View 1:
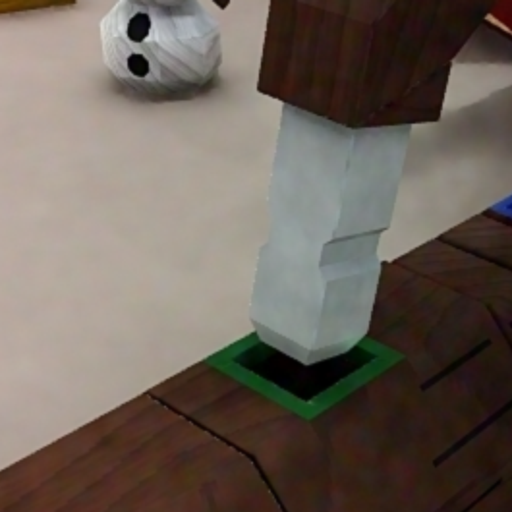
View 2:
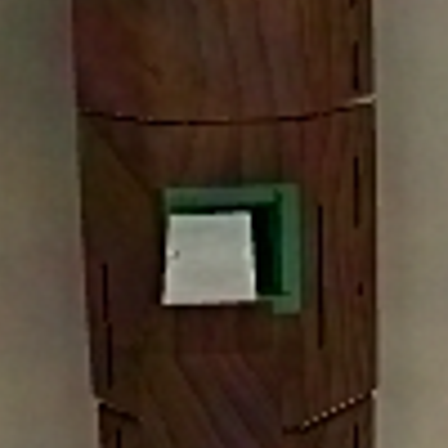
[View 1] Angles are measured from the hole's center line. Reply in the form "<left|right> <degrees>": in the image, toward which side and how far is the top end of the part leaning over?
right 10

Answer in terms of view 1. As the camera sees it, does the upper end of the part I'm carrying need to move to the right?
No

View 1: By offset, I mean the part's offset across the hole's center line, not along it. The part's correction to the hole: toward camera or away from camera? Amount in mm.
Away from camera, 4.9 mm.

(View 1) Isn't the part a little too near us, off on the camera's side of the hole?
Yes

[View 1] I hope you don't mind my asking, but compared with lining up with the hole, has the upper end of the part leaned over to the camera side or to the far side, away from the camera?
Far side

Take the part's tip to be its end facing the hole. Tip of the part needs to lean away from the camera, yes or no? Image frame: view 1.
Yes
